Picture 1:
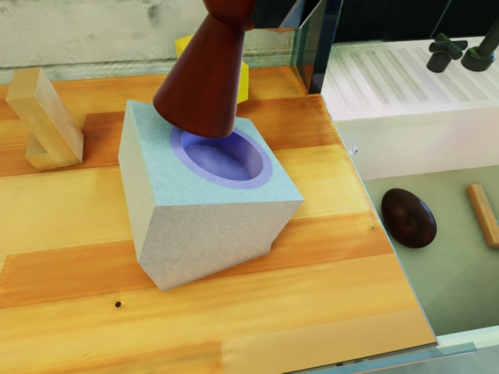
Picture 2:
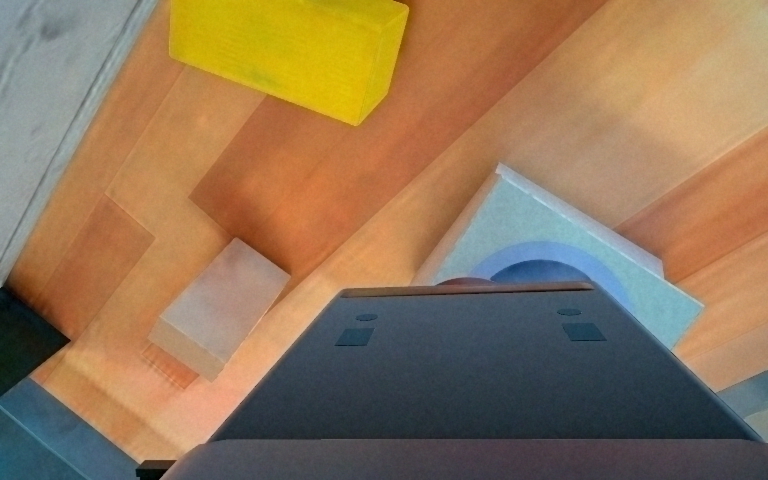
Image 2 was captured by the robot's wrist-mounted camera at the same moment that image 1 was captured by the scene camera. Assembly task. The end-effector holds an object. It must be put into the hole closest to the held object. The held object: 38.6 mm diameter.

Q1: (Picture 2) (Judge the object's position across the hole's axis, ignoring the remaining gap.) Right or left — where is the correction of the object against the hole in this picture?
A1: Right

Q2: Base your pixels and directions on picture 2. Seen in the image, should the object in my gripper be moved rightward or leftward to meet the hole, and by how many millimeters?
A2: Rightward, 19.8 mm
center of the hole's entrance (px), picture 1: [224, 150]
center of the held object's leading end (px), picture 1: [194, 114]
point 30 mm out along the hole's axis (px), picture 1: [249, 94]
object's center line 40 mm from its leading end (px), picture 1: [226, 25]
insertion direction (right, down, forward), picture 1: [-0.40, 0.70, 0.60]
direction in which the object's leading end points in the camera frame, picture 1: [-0.41, 0.72, 0.56]
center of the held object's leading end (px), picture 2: [469, 346]
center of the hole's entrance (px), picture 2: [539, 331]
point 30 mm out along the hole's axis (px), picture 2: [554, 365]
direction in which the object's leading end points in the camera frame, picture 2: [0.13, -0.07, 0.99]
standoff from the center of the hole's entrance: 7.9 mm
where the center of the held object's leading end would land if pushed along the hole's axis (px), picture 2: [468, 338]
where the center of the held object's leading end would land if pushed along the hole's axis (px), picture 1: [190, 128]

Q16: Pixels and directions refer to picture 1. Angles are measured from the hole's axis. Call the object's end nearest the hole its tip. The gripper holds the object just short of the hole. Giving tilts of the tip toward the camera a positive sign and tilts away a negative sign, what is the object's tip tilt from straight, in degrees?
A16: +2°

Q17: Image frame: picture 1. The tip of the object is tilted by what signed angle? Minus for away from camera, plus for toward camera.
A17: +2°

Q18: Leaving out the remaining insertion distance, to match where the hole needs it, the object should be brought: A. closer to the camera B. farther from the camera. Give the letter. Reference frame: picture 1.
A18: A

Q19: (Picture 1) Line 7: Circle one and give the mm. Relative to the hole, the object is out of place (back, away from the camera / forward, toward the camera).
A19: Back, away from the camera, 6.9 mm
